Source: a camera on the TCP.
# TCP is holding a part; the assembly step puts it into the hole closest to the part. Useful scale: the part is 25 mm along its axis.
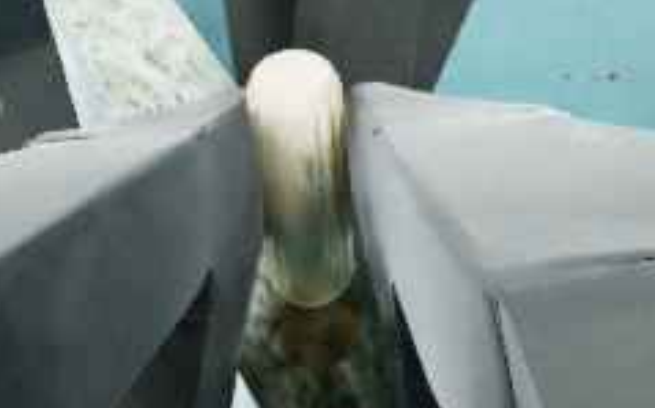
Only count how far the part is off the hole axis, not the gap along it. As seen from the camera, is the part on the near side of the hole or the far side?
far

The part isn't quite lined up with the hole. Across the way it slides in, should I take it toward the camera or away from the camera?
toward

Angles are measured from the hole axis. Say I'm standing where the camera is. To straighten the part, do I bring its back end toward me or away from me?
Away

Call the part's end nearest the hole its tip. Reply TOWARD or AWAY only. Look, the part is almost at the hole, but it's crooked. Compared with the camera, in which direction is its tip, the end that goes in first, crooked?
AWAY

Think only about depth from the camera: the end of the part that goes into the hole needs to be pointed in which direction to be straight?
Toward the camera
